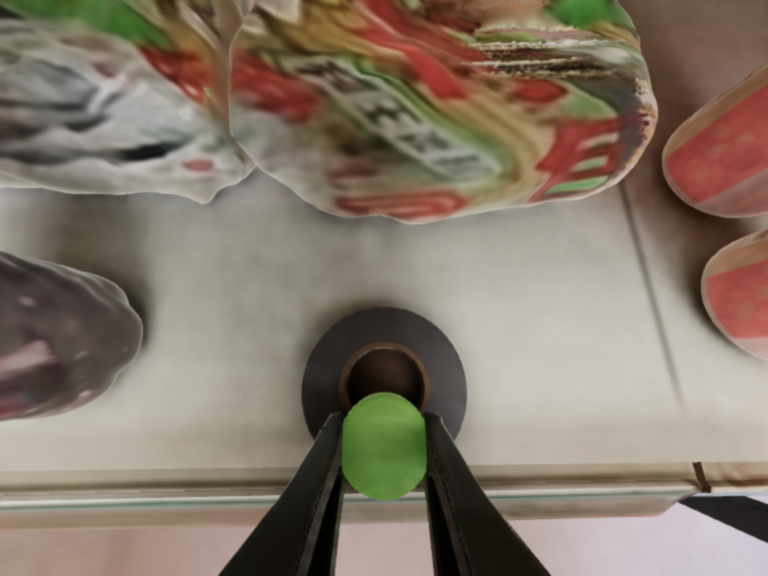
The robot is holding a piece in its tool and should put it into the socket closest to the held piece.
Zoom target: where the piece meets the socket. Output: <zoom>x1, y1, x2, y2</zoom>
<zoom>250, 306, 520, 576</zoom>
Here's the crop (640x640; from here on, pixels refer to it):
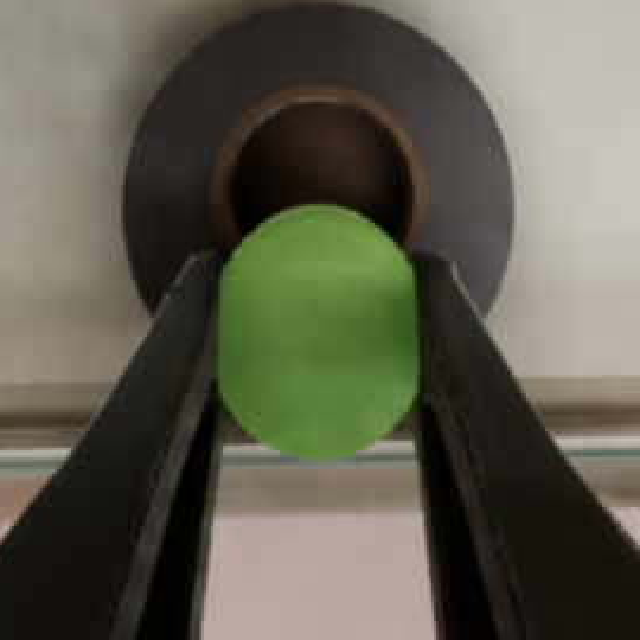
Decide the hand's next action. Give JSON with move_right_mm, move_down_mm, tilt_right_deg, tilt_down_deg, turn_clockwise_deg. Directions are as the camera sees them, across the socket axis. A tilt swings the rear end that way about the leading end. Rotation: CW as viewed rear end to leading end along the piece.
{"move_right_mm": 0.1, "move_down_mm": -16.1, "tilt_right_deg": 0, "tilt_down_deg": 3, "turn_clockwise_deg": 0}
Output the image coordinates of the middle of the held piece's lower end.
(318, 306)
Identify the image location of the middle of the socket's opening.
(318, 193)
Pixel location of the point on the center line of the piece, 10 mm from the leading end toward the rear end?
(318, 318)
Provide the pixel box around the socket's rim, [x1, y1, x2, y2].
[222, 96, 414, 298]
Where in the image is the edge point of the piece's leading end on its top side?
(318, 203)
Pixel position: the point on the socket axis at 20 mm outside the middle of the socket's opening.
(319, 202)
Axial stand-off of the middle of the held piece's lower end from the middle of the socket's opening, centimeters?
Unclear from nearly end-on: roughly 0.00 to 1.30 cm. A look from the side would help.
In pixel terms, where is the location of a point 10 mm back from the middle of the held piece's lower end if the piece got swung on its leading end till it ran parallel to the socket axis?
(318, 322)
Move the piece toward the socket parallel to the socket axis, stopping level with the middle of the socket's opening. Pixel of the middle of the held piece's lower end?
(317, 299)
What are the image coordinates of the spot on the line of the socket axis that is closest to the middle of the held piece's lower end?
(318, 195)
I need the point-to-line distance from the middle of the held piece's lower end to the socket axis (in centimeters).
1.61 cm
